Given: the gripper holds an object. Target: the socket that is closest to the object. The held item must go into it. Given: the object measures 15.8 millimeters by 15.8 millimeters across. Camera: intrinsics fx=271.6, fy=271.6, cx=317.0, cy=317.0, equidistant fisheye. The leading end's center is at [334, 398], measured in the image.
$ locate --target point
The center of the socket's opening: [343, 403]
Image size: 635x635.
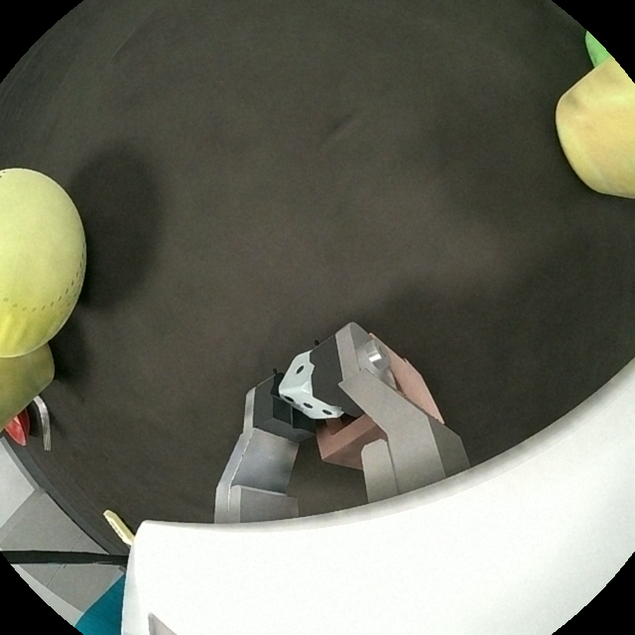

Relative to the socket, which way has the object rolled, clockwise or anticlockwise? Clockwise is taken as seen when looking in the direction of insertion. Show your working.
Across its leading end, its midline runs from [325, 419] to [342, 378]
Matched to the socket, that would run from [337, 415] to [332, 383]
So it's rolled about 33° clockwise
So: clockwise

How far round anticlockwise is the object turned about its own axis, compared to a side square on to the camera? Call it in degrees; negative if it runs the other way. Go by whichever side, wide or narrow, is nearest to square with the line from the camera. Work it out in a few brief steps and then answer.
Across its leading end, its midline runs from [325, 419] to [342, 378]
Square to the camera, that would run from [318, 417] to [350, 379]
So it's rolled about 30° anticlockwise
So: 30

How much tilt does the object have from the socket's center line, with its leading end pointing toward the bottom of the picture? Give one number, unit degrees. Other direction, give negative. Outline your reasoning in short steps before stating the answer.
Leading end at [334, 398]
10 mm back along its center line: [313, 380]
If it were straight, that would be at [312, 386]
The difference has a component of 6.0 px toward the top of the picture
At about 3.35 px/mm, that's 6.0 / 3.35 = 1.8 mm
Its back end leans asin(1.8 / 10) = 10° that way, so its leading end points toward the bottom of the picture
So: 10

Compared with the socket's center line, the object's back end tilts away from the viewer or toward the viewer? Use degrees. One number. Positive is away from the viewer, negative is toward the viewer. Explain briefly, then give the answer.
Leading end at [334, 398]
10 mm back along its center line: [313, 380]
If it were straight, that would be at [312, 386]
The difference has a component of 3.6 px away from the viewer
At about 2.09 px/mm, that's 3.6 / 2.09 = 1.7 mm
Its back end leans asin(1.7 / 10) = 10° that way, so its leading end points toward the viewer
So: 10

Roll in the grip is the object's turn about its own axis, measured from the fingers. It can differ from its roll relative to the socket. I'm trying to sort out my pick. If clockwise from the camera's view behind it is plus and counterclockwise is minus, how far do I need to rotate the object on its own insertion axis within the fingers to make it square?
-23°

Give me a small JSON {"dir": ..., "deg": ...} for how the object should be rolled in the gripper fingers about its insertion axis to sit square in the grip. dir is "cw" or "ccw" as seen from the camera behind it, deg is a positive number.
{"dir": "ccw", "deg": 23}

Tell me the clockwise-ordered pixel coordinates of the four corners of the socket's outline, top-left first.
[319, 398], [354, 371], [370, 409], [330, 437]

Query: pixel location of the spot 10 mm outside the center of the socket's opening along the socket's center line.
[322, 393]

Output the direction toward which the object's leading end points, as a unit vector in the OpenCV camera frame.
[0.67, 0.66, 0.32]

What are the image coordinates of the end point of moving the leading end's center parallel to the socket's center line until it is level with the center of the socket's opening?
[344, 403]
